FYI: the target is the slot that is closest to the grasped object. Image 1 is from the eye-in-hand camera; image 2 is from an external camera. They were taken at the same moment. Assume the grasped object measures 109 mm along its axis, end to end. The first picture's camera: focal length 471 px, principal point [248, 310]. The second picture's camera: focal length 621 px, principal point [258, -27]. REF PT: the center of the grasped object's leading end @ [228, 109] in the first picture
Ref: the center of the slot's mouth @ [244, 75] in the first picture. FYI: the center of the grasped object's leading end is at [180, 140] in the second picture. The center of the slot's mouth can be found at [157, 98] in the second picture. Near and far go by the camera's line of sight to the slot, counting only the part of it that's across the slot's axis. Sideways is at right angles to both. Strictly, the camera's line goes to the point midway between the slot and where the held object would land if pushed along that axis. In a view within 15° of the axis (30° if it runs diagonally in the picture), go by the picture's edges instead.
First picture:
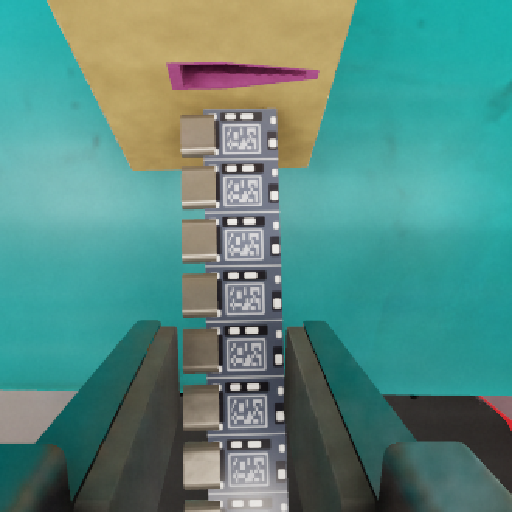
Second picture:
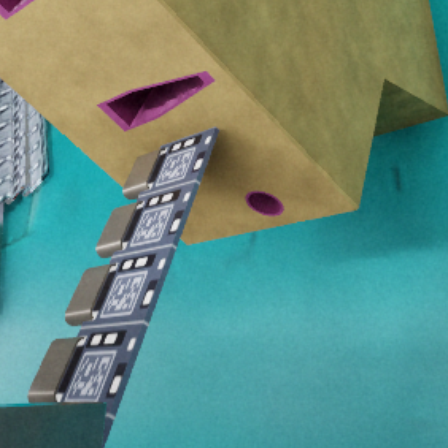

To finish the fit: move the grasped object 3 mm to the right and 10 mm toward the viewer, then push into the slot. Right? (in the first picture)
No. Swing the grasped object's tail end 4° toward the viewer, pivoting on its leading end. Then make that move, and push it straight in.
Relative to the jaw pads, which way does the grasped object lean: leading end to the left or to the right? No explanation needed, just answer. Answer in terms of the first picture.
Left
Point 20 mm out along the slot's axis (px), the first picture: [247, 177]
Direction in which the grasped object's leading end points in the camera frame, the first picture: [-0.04, -1.00, 0.09]
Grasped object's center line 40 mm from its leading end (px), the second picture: [82, 385]
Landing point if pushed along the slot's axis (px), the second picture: [182, 138]
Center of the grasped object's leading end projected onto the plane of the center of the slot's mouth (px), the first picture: [228, 107]
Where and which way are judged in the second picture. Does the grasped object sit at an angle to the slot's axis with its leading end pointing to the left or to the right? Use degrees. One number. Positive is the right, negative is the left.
-4
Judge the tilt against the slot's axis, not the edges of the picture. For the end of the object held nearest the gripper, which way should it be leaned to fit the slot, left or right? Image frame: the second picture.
left
